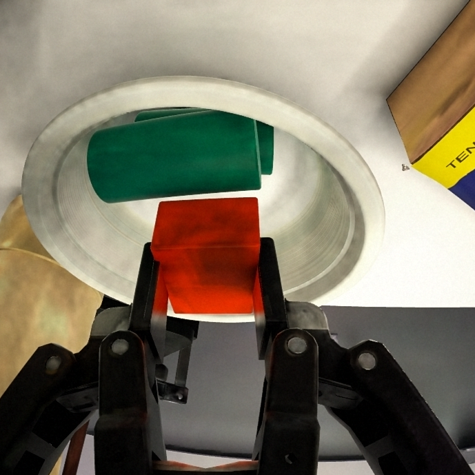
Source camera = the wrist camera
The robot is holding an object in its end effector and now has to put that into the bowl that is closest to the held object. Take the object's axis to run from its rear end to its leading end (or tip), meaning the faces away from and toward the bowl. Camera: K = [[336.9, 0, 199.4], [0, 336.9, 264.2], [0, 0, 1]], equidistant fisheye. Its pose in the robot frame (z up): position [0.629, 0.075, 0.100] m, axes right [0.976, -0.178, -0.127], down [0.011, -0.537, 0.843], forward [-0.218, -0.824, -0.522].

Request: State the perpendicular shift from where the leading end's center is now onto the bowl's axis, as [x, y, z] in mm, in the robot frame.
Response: [-9.3, -12.1, 0.0]
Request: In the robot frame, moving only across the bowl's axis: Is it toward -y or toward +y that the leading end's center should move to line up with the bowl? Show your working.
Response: Move to the right ≈ -6.0 mm, along [0.97, -0.25, 0.00]
Move away from the viewer ≈ 14.0 mm, along [-0.25, -0.97, 0.00]
y: -6.0 × -0.25 + 14.0 × -0.97 = -12.1 mm
Answer: -y
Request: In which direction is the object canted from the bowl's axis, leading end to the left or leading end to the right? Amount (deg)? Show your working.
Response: Leading end at [212, 241]
20 mm back along its center line: [209, 286]
If it were straight, that would be at [205, 286]
The difference has a component of 3.5 px to the right
At about 2.84 px/mm, that's 3.5 / 2.84 = 1.2 mm
Its rear end leans asin(1.2 / 20) = 3° that way, so its leading end points to the left
Answer: Left, 3 deg
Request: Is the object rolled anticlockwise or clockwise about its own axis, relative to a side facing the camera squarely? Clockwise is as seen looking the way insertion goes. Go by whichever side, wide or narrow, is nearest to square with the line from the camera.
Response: Anticlockwise
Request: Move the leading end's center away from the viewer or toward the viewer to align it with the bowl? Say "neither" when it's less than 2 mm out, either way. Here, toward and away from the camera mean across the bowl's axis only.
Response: Away
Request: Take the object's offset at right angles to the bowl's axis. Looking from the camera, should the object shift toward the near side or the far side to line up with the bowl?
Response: Far side
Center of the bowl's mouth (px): [195, 251]
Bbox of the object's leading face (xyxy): [157, 196, 258, 274]
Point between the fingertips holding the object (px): [208, 255]
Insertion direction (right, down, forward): [0.13, -0.84, 0.52]
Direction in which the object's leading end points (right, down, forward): [0.06, -0.84, 0.53]
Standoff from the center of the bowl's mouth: 3.4 mm
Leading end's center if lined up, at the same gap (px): [194, 258]
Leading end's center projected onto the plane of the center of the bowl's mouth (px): [213, 233]
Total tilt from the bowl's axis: 4 deg
